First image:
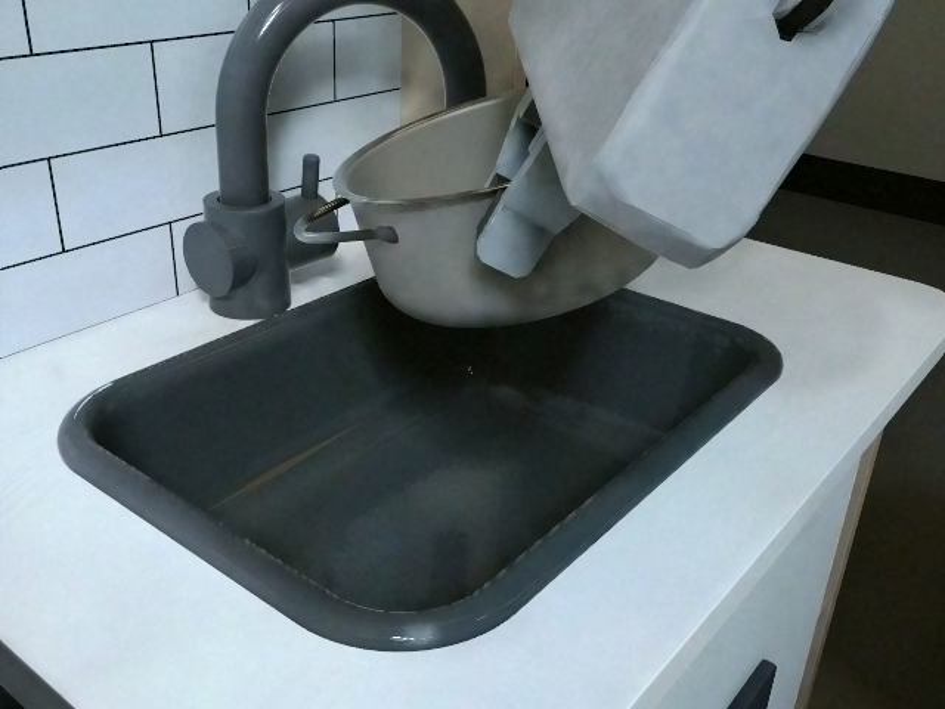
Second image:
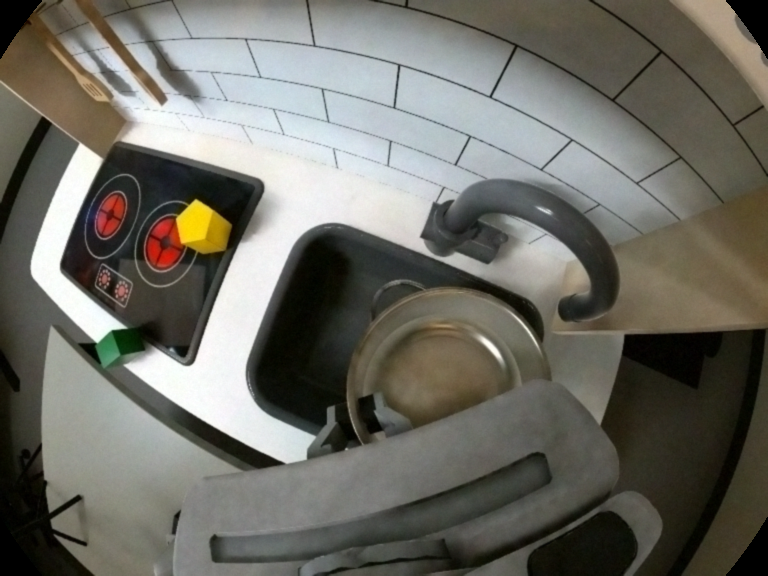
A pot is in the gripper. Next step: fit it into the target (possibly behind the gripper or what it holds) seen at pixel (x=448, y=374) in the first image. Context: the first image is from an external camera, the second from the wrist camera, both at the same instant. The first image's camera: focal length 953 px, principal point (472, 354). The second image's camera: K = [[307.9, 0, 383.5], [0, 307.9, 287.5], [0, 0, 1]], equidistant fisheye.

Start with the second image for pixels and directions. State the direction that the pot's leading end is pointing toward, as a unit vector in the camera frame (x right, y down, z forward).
[0.05, 0.39, 0.92]
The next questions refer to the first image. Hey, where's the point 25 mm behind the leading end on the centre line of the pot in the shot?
(515, 206)
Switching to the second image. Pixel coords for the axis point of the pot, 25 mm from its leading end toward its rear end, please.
(447, 390)
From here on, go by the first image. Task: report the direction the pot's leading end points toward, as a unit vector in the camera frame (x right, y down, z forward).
[0.25, 0.86, 0.45]
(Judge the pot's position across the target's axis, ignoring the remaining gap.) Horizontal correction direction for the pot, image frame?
left
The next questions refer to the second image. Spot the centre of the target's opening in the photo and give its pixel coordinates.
(401, 358)
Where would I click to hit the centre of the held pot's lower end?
(442, 392)
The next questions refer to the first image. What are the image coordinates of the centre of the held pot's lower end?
(530, 268)
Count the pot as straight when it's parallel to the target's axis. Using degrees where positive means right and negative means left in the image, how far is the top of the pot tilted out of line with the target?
-17°
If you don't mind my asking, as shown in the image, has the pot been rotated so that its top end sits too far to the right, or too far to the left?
Its top end sits 17° too far to the left.
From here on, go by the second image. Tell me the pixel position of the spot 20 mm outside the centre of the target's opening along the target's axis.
(403, 360)
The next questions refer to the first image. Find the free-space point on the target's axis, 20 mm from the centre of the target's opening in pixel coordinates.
(449, 325)
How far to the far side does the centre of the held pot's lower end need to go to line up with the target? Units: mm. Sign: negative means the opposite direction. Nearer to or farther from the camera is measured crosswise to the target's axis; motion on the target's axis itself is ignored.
-20
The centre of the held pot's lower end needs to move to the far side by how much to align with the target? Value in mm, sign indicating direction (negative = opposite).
-20
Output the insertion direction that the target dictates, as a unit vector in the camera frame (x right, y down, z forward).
[-0.04, 0.89, 0.46]
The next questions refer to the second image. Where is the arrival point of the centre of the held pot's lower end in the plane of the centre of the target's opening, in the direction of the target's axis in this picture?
(433, 384)
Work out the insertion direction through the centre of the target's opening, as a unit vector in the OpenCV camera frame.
[-0.04, 0.13, 0.99]
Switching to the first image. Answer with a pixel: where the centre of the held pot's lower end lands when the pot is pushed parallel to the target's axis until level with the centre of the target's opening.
(524, 353)
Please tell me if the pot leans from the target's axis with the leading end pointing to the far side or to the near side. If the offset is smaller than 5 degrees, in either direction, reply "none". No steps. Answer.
none
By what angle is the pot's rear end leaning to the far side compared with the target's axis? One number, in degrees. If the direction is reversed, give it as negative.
-1
